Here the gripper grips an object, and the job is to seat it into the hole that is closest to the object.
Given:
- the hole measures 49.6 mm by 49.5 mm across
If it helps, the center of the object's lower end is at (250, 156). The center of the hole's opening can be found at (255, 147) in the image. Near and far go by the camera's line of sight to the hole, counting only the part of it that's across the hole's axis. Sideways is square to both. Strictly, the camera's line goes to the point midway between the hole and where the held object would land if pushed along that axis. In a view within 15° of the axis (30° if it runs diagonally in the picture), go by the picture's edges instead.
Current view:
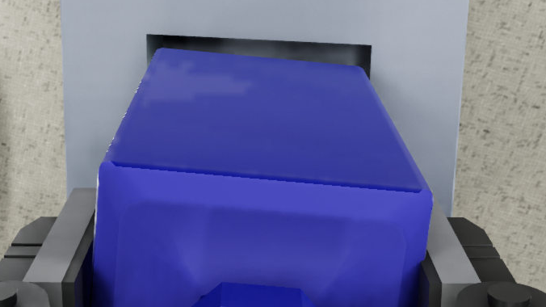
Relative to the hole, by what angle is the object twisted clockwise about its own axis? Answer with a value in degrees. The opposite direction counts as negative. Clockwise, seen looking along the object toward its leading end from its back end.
4

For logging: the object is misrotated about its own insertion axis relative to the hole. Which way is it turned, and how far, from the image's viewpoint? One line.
clockwise 4 degrees

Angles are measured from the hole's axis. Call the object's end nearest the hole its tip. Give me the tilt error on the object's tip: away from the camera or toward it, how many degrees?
Away from the camera, 5°

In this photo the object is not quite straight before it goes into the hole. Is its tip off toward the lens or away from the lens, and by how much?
Away from the lens, 5°

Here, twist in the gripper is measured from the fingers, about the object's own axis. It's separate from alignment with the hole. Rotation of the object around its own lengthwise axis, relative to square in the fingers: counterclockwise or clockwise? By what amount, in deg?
Clockwise, 5°

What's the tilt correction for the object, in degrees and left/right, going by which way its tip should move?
7° right

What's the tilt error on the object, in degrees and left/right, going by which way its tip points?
7° left

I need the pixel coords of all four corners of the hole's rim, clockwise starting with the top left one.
(145, 33), (372, 43), (361, 257), (148, 241)

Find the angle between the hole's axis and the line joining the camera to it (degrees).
20°

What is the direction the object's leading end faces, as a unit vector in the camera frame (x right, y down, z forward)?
[-0.01, -0.22, 0.98]

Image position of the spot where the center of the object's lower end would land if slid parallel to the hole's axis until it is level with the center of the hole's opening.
(254, 146)
